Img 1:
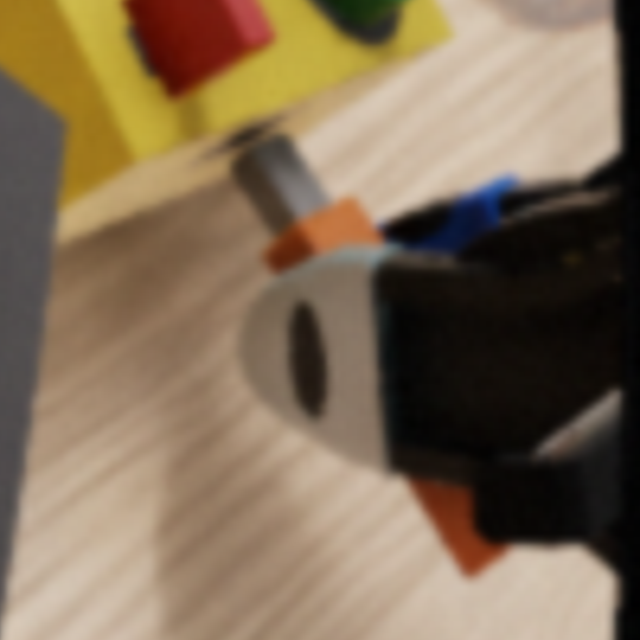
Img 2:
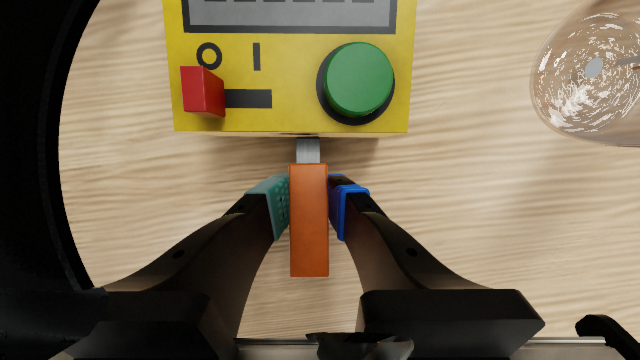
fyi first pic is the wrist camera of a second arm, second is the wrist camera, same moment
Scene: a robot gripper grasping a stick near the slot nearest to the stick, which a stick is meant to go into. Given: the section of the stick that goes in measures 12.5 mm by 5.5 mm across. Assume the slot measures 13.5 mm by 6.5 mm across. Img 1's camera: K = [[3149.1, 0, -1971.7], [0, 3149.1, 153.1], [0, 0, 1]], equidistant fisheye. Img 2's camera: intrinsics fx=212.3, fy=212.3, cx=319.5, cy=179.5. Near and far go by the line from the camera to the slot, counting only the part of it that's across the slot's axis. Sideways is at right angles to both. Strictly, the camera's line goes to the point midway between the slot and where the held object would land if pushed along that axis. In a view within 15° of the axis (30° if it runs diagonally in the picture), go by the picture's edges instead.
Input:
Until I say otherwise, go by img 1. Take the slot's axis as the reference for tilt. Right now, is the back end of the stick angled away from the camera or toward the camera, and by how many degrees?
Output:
Toward the camera, 4 degrees
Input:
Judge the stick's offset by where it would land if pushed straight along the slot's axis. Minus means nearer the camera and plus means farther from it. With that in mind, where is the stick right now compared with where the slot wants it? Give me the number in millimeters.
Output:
+7.5 mm
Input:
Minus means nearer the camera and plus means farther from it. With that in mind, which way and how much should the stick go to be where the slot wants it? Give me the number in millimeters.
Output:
-7.5 mm
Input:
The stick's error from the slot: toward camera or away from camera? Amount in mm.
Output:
Away from camera, 7.5 mm.
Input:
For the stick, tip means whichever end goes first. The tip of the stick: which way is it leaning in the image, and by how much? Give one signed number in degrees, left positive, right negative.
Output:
9°
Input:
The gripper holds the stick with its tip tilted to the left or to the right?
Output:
The tip is tilted to the left.
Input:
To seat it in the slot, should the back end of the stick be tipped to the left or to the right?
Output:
left
